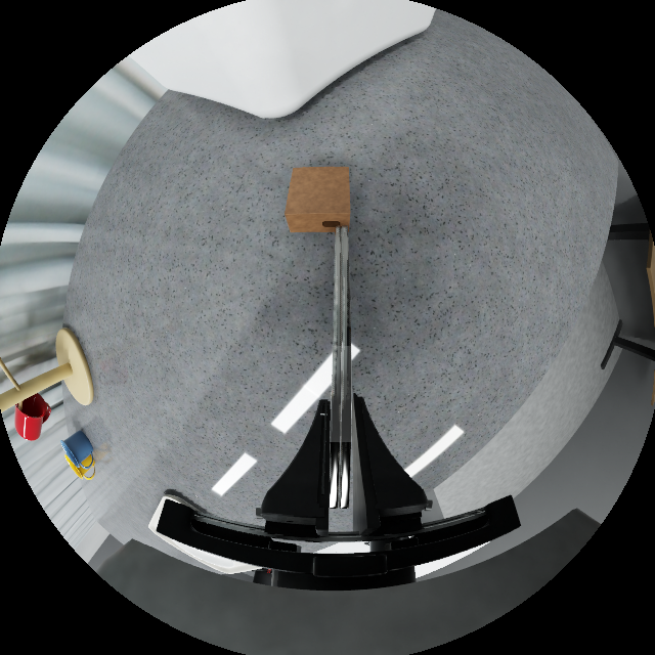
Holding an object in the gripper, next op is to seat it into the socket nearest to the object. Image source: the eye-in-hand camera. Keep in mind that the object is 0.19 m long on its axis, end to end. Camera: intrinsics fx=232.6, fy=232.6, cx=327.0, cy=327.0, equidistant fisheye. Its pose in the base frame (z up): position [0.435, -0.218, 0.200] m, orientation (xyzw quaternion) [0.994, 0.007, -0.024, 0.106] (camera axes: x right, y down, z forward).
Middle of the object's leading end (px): [341, 225]
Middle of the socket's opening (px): [331, 224]
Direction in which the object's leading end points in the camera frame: [0.01, -1.00, 0.08]
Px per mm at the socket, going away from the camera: 0.9
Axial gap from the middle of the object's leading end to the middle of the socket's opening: 0.2 cm
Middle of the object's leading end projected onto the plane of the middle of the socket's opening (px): [341, 224]
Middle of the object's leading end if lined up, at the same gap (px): [331, 225]
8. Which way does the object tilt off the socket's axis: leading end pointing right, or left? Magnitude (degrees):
Left, 1°
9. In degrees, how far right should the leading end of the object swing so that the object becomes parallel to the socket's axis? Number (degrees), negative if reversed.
+1
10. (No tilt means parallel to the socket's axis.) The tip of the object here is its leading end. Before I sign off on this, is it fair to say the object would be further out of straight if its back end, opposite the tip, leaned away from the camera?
Yes
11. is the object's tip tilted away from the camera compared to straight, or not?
no
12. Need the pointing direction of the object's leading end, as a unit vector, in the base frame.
[-0.01, 0.96, -0.28]
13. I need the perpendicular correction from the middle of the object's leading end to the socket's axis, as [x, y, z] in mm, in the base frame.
[-6.7, -0.1, -0.1]
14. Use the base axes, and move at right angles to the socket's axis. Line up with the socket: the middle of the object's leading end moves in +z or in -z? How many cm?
0.0 cm
